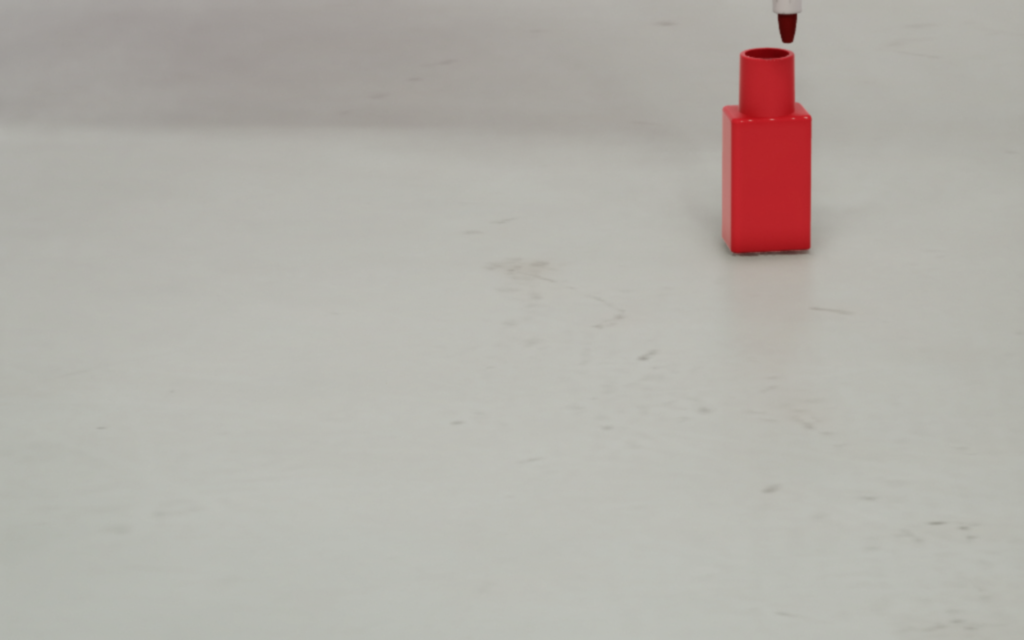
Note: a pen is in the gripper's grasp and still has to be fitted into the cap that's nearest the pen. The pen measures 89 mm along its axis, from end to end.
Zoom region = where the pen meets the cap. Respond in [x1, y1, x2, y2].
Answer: [720, 0, 870, 150]
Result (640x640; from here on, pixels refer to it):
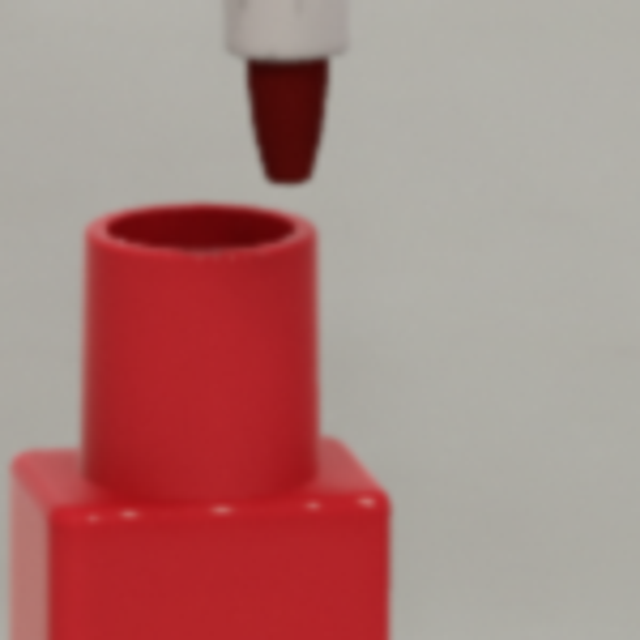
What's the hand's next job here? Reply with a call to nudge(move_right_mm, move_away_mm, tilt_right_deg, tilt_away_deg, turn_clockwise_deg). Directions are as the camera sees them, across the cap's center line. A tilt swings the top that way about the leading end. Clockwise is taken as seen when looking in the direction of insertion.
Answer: nudge(-3.4, 8.2, 1, -1, 0)
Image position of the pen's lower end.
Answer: x=288, y=183
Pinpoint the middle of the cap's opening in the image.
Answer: x=200, y=228
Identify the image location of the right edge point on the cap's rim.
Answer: x=296, y=228
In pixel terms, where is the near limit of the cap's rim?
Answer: x=200, y=250
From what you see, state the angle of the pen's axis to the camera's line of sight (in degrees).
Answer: 78 deg
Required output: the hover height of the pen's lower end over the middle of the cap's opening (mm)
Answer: 3.7 mm
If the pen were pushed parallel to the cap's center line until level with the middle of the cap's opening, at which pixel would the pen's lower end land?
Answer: x=287, y=276
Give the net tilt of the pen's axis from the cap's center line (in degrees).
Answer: 1 deg
